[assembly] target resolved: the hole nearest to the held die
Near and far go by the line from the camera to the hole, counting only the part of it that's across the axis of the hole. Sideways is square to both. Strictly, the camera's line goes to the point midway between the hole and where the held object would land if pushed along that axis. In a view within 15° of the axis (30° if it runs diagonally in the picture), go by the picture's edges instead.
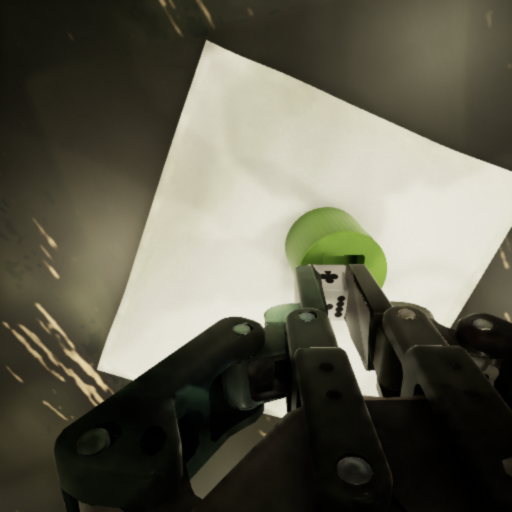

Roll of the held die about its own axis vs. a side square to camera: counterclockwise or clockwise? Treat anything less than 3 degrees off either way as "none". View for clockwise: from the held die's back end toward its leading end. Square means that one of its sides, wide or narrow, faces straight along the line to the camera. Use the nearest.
Clockwise
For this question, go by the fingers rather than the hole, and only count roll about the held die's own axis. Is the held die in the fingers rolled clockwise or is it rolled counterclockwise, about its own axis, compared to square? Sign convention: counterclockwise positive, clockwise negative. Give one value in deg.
-1
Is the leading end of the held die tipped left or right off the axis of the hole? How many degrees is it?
11 degrees right
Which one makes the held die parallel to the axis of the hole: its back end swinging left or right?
Right
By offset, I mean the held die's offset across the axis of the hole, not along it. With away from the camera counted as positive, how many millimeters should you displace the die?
4 mm
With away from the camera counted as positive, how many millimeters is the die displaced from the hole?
-4 mm
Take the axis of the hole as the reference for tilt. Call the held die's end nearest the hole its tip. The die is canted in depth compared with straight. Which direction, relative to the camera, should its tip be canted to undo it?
Away from the camera
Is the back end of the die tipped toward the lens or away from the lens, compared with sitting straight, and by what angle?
Away from the lens, 11°
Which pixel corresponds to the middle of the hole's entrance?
(342, 275)
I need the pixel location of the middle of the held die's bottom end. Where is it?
(323, 279)
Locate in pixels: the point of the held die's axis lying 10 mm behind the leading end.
(327, 296)
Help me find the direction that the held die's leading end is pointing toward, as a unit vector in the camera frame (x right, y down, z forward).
[-0.02, -0.62, 0.79]
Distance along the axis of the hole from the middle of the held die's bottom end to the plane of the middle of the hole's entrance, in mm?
3 mm
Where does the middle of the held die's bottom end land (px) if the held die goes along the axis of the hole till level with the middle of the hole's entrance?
(321, 275)
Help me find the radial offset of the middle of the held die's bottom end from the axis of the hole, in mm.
9
